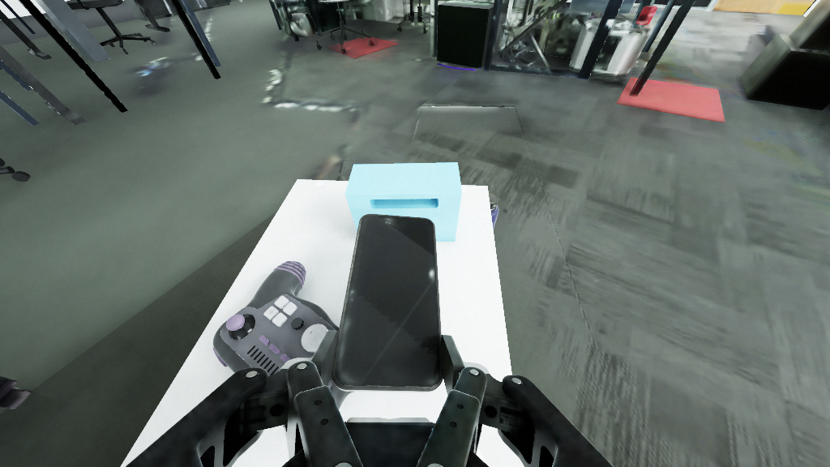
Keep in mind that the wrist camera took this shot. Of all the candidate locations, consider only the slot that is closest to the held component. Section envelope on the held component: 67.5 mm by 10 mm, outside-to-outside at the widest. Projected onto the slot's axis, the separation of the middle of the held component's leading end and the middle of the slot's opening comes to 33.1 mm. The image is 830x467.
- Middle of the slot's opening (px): (404, 203)
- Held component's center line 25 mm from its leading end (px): (396, 240)
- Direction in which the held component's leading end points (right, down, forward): [0.00, -0.78, 0.62]
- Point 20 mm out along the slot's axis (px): (403, 217)
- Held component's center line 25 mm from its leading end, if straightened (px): (396, 239)
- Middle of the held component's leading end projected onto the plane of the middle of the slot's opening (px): (399, 194)

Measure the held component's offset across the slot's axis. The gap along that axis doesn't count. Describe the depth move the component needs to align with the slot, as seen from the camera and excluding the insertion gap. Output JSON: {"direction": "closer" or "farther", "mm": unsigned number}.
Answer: {"direction": "farther", "mm": 13}

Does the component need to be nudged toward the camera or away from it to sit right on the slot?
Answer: Away from it

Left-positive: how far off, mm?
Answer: 5 mm

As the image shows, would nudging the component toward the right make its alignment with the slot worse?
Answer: No

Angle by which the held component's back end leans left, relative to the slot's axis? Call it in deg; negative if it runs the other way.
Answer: -1.0

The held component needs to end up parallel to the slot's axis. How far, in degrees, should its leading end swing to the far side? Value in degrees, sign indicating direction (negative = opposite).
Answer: 1.3

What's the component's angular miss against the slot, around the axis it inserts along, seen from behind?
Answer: 8.3 degrees clockwise

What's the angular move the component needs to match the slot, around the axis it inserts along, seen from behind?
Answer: 8.3 degrees counterclockwise
